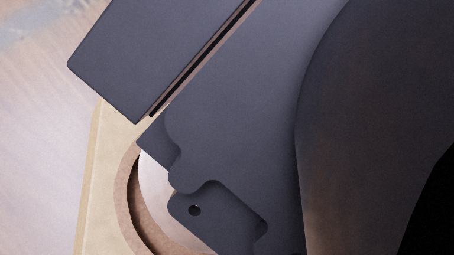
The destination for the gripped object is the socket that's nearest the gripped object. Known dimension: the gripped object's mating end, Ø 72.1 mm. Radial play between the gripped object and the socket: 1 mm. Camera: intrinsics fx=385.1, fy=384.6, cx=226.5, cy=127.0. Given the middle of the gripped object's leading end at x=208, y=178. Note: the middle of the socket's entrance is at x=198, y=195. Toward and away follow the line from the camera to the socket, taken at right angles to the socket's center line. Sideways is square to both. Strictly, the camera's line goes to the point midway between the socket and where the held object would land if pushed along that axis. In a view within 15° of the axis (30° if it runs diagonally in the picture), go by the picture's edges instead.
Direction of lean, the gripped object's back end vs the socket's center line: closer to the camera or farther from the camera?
Farther

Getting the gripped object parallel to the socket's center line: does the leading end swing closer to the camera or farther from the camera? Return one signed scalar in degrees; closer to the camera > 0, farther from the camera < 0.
-6

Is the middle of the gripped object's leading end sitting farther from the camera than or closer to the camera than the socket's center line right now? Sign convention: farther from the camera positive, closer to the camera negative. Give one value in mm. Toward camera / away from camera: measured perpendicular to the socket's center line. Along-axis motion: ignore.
-0.3

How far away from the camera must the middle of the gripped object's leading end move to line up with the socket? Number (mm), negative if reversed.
0.3

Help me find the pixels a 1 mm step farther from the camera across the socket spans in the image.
1.8

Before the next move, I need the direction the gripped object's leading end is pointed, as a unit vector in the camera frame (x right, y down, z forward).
[-0.52, 0.41, 0.75]

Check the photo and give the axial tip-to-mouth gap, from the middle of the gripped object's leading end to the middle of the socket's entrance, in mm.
18.8

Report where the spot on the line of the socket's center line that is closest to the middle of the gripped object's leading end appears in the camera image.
x=214, y=186

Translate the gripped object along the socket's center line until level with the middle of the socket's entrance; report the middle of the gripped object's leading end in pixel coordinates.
x=193, y=187
